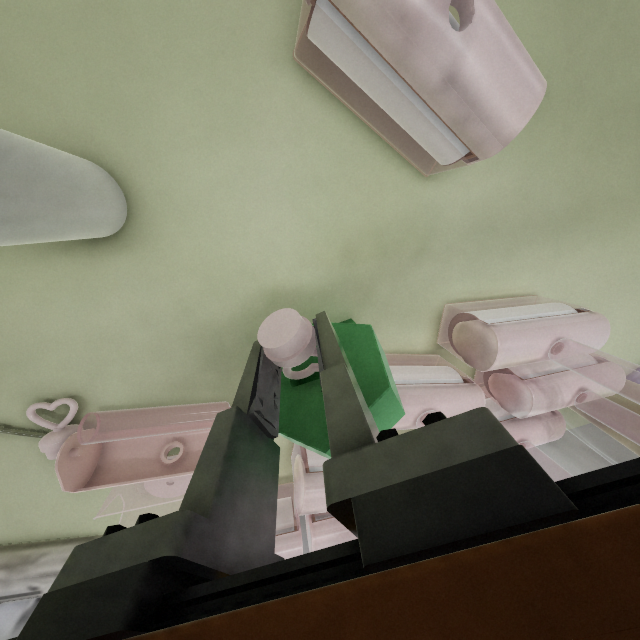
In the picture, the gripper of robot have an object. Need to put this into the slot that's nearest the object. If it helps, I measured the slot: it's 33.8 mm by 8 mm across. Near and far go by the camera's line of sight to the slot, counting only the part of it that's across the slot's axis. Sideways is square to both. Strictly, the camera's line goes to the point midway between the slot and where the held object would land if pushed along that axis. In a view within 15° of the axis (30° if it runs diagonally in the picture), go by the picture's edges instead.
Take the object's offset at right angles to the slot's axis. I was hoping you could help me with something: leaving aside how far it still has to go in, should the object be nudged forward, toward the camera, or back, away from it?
back

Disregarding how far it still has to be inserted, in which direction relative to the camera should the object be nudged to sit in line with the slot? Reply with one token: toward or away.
away

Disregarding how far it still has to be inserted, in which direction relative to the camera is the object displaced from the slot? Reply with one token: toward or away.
toward

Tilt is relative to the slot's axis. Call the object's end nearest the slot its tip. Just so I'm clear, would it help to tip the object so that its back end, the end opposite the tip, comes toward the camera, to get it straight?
No

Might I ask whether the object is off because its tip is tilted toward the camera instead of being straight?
No

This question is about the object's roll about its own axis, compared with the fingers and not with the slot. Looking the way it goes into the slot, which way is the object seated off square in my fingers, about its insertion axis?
Clockwise

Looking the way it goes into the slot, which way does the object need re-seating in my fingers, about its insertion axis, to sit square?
Counterclockwise
